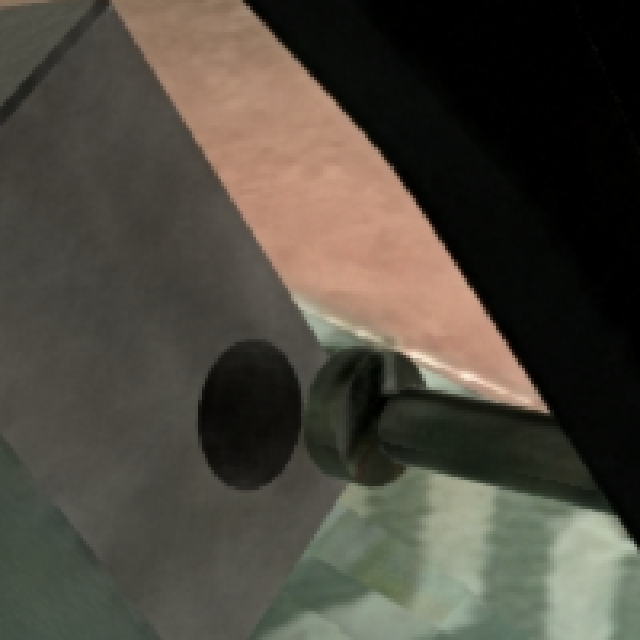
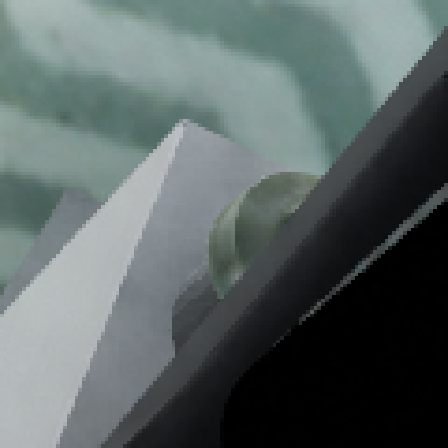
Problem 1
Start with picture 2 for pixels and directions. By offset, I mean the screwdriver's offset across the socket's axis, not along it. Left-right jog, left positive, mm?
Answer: -2 mm
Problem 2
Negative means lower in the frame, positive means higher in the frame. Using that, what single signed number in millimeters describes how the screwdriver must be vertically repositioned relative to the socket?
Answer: -2 mm
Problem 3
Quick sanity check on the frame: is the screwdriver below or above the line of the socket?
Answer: Above
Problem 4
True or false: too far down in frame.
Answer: False
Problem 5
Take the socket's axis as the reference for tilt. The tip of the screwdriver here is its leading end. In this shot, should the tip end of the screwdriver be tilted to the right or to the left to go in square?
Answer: It should be tilted to the right.
